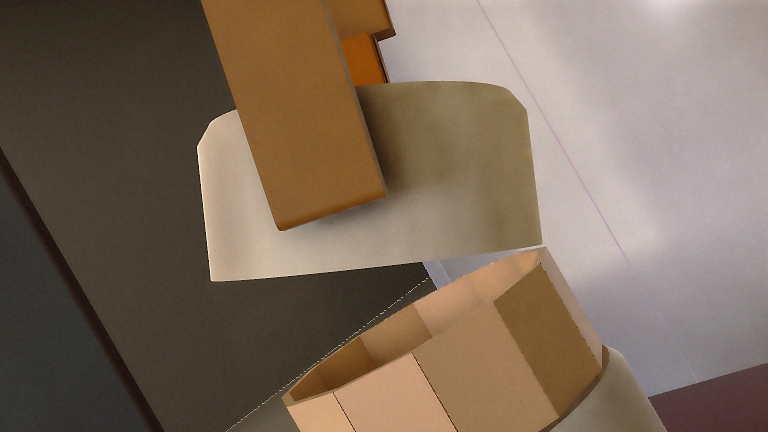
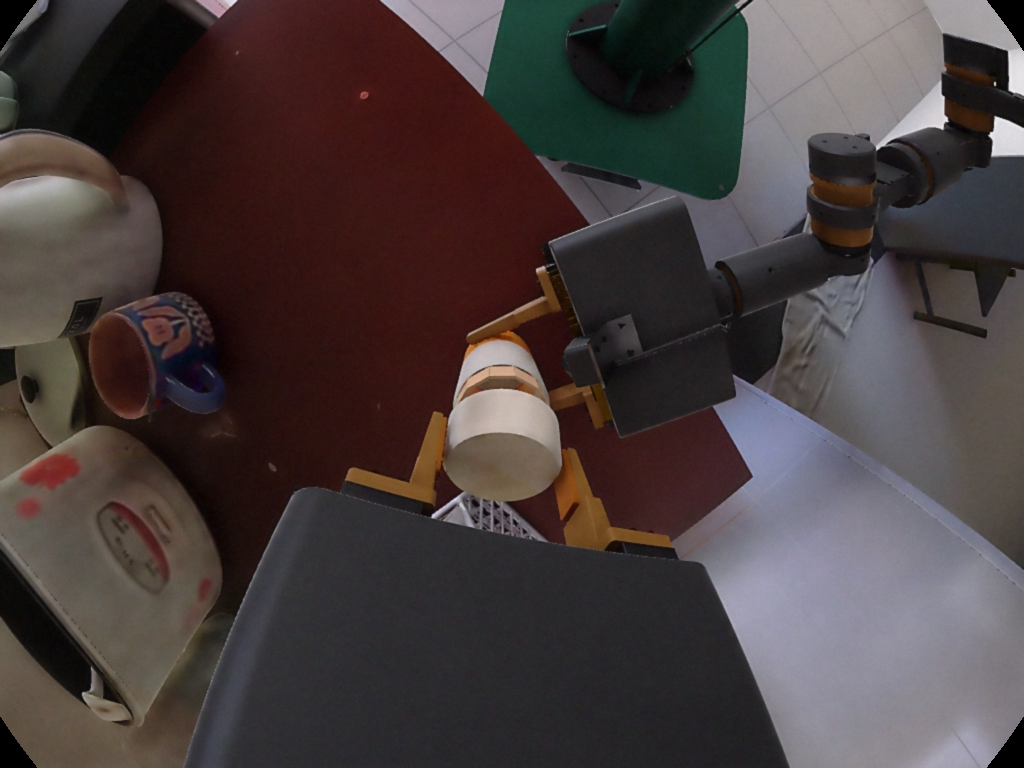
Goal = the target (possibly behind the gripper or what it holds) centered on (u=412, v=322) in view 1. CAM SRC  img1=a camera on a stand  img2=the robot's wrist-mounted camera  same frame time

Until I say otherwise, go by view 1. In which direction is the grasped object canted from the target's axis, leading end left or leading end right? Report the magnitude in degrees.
23.8° left
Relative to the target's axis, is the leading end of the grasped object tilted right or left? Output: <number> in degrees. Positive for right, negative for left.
-23.8
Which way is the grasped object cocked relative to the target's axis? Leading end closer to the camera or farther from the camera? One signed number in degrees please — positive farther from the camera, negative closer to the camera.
-0.9
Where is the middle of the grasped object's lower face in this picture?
[377, 261]
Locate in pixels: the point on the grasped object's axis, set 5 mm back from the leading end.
[373, 230]
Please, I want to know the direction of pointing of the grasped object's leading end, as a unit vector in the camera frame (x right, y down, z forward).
[0.11, 0.99, -0.03]
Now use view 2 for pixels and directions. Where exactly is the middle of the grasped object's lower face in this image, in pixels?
[503, 430]
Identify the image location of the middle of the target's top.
[502, 421]
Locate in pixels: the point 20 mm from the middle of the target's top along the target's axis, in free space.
[503, 438]
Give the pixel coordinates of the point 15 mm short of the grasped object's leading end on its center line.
[502, 455]
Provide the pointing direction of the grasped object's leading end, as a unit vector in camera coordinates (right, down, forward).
[0.02, -0.65, 0.76]
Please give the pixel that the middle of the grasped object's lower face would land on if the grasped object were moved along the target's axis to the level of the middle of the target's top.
[502, 421]
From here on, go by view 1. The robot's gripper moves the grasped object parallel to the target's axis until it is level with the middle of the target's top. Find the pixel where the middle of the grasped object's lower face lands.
[412, 322]
